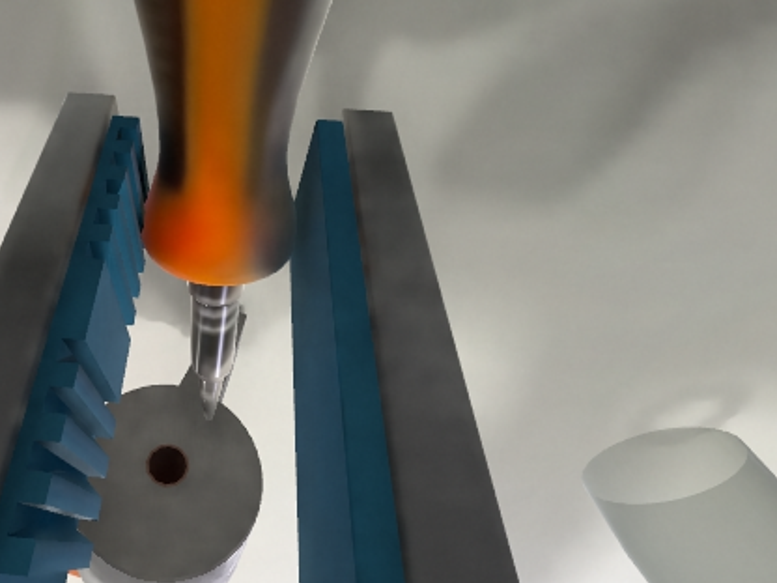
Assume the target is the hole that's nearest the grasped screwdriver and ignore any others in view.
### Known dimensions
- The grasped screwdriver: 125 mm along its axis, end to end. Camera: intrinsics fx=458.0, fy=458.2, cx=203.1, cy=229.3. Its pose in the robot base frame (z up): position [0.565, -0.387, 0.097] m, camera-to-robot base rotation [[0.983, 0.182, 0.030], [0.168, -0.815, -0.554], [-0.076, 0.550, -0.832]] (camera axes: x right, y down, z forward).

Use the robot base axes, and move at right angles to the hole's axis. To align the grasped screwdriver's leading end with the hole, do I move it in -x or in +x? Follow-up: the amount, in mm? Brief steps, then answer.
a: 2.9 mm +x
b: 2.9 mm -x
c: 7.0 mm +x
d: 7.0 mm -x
Move right ≈ -6.2 mm, along [1.00, 0.03, 0.09]
Move away from the camera ≈ -8.6 mm, along [0.09, 0.00, -1.00]
x: -6.2 × 1.0 + -8.6 × 0.09 = -7.0 mm
So: d
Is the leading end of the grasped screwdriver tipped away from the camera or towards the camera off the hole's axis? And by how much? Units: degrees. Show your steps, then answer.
If it were straight, the grasped screwdriver would be seen about 35° from end-on
It's seen about 33° from end-on
Its tail end leans 35 - 33 = 2° towards the camera, so its leading end points away from the camera
So: Away, 2 deg
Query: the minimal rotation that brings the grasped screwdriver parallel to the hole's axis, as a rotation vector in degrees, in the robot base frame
[-1, 0, -6]
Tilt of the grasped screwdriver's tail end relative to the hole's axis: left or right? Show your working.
Leading end at (208, 417)
50 mm back along its center line: (219, 209)
If it were straight, that would be at (257, 211)
The difference has a component of 37.5 px left
At about 6.96 px/mm, that's 37.5 / 6.96 = 5.4 mm
Its tail end leans asin(5.4 / 50) = 6° that way, so its leading end points right
So: Left
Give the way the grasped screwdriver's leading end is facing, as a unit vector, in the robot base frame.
[0.14, -0.99, -0.01]
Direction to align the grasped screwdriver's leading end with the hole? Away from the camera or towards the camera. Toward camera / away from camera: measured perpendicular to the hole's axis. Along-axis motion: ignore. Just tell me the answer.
Towards
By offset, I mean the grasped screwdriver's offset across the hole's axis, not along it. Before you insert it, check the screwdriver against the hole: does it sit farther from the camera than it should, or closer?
Farther
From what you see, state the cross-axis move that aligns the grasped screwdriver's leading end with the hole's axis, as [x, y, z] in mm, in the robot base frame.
[-6.9, -0.2, 8.0]
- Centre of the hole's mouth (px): (167, 464)
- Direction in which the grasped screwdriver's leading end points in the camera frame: [-0.02, 0.82, 0.56]
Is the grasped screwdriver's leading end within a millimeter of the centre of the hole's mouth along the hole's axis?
No
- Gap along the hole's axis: 5.6 mm
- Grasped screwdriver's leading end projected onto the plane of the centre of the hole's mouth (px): (205, 432)
